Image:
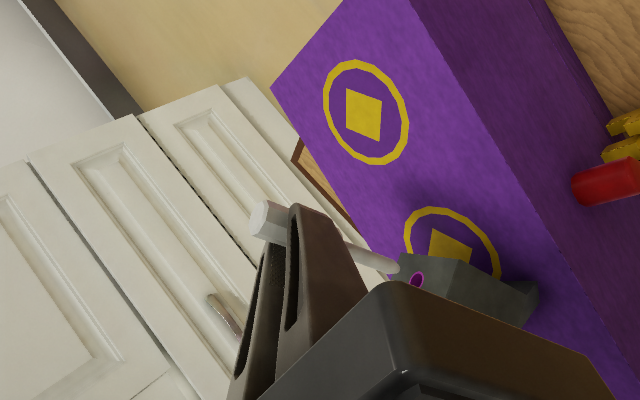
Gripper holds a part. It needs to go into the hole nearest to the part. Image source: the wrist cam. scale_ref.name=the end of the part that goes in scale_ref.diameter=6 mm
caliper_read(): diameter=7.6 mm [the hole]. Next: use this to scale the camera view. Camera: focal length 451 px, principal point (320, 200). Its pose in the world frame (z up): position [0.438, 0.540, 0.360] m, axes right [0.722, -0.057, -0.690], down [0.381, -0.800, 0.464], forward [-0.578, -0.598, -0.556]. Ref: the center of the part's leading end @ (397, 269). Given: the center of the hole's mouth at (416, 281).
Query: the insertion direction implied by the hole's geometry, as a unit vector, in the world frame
[0.56, -0.60, -0.56]

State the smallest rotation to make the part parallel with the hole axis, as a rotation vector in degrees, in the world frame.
[-3, -6, 3]

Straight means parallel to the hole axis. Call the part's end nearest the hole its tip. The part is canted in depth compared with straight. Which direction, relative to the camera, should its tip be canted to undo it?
Toward the camera

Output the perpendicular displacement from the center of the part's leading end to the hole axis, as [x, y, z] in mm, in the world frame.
[-9.3, -5.9, -2.9]

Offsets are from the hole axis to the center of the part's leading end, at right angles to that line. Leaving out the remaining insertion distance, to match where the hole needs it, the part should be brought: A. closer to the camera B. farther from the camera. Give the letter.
B

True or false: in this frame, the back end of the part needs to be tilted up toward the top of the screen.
True

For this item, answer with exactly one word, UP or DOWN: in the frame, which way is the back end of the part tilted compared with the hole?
DOWN

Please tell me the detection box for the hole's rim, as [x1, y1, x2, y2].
[410, 273, 422, 290]

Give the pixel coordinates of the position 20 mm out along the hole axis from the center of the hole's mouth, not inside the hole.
(379, 263)

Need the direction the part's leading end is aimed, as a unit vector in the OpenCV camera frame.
[0.82, 0.35, 0.46]

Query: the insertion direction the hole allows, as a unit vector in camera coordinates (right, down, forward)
[0.83, 0.44, 0.35]

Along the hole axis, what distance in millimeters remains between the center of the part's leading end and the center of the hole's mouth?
18.3 mm

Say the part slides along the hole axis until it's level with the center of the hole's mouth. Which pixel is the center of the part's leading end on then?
(432, 286)

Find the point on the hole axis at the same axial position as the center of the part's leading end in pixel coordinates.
(382, 265)

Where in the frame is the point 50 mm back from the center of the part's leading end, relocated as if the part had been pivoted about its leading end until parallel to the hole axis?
(289, 215)
